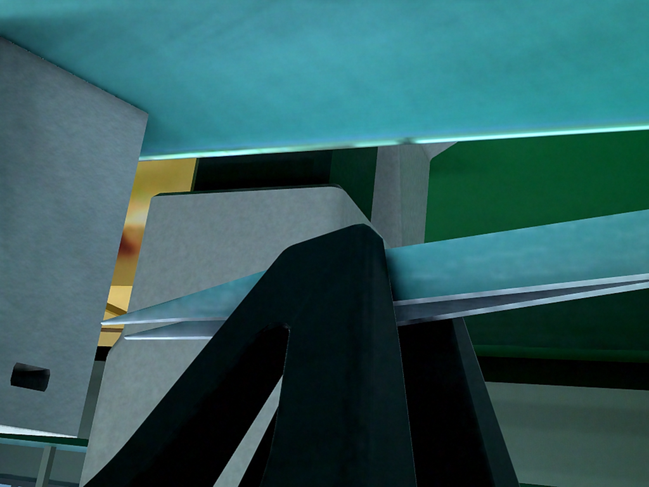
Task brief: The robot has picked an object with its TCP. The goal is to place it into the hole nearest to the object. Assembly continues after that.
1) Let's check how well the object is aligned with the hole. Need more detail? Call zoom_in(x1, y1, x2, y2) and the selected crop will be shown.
zoom_in(0, 140, 340, 480)
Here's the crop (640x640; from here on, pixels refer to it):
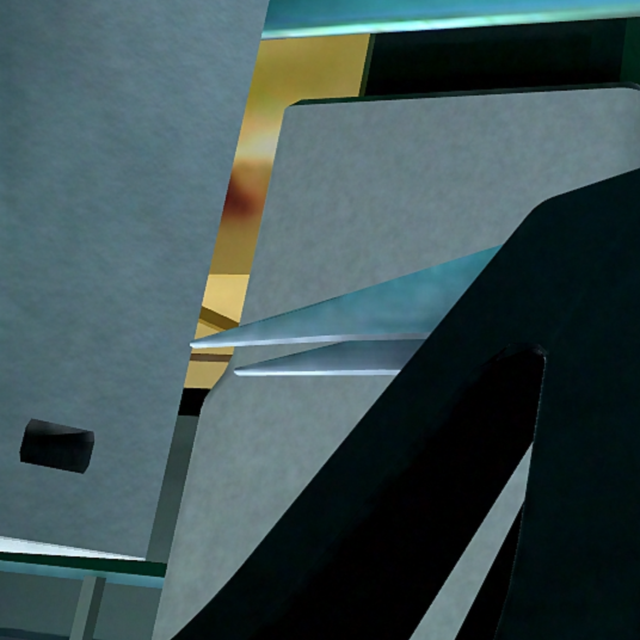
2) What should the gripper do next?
Roll the object 16° counterclockwise, as seen from its tail end. Shift the object 7.4 mm toward the bottom of the picture. Then push it straight in.
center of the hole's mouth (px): (57, 446)
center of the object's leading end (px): (215, 358)
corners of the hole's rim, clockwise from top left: (28, 417), (96, 432), (86, 474), (17, 461)
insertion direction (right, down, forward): [-0.73, 0.15, 0.67]
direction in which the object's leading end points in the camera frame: [-0.72, 0.16, 0.67]
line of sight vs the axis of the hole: 25°
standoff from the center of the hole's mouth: 34.1 mm
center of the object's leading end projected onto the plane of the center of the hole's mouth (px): (51, 379)
